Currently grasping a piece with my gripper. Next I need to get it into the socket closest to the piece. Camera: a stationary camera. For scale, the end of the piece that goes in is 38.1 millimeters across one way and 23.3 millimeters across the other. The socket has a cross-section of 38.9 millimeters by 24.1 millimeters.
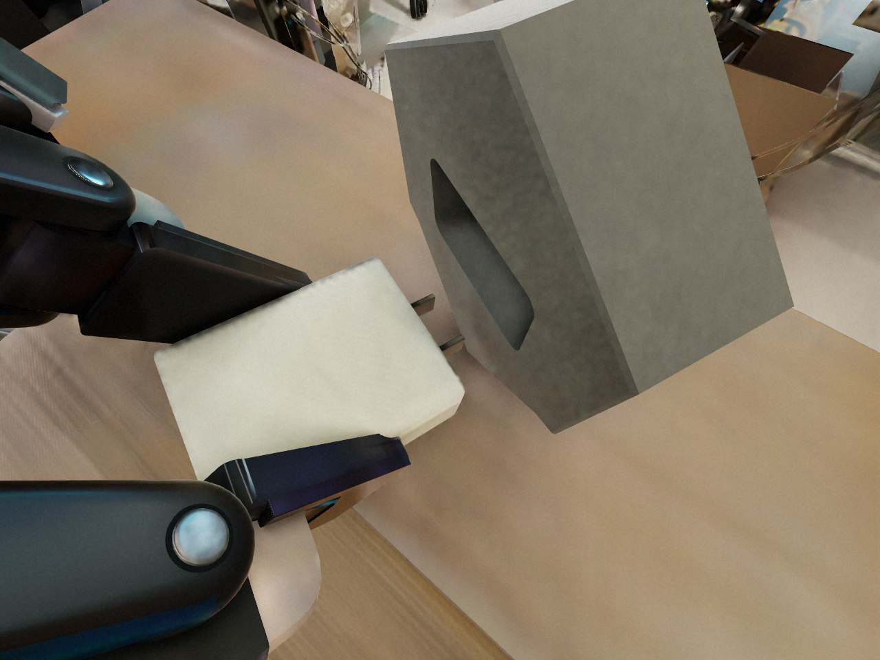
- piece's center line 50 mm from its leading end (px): (241, 429)
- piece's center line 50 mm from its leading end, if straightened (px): (251, 418)
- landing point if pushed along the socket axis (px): (478, 305)
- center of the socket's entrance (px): (475, 258)
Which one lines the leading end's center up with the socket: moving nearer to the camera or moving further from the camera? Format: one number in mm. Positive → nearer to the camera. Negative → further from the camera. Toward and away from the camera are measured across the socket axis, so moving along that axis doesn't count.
14.6
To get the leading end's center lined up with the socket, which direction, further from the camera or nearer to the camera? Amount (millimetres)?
nearer, 14.6 mm
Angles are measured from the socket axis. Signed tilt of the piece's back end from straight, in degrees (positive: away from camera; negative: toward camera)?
-11°
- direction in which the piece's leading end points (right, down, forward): [0.84, -0.45, 0.31]
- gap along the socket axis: 8.5 mm
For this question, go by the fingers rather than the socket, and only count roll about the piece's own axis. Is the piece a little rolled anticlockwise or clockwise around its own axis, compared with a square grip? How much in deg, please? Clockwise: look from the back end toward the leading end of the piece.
clockwise, 2 degrees
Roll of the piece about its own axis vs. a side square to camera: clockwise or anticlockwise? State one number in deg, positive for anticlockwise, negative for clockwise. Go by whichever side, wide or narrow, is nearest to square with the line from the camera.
21
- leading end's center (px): (447, 321)
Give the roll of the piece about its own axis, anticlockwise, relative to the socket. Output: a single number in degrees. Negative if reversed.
1
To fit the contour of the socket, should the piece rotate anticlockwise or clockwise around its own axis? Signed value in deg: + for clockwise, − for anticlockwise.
1
